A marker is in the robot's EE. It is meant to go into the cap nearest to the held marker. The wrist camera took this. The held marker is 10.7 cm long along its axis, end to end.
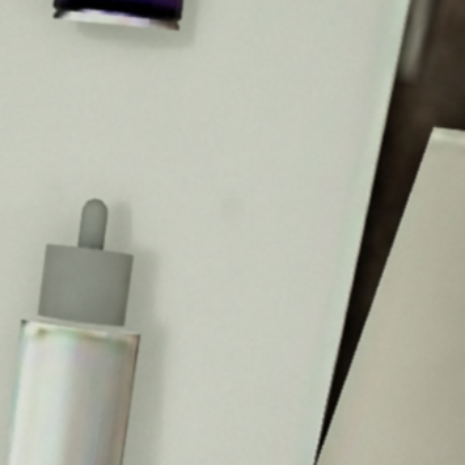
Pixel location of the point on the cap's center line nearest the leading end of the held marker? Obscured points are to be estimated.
(98, 195)
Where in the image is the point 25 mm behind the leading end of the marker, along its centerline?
(66, 433)
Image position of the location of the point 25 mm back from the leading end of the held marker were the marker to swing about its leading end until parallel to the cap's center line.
(73, 418)
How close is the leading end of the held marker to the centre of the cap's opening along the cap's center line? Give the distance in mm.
17.1 mm
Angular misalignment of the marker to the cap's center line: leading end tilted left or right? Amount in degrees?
right, 1°
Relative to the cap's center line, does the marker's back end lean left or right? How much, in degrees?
left, 1°
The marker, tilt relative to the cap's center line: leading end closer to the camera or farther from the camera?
farther
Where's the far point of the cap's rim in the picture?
(115, 24)
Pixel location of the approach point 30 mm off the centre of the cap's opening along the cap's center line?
(86, 310)
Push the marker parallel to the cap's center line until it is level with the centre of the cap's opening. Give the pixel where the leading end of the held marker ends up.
(114, 24)
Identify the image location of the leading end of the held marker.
(96, 198)
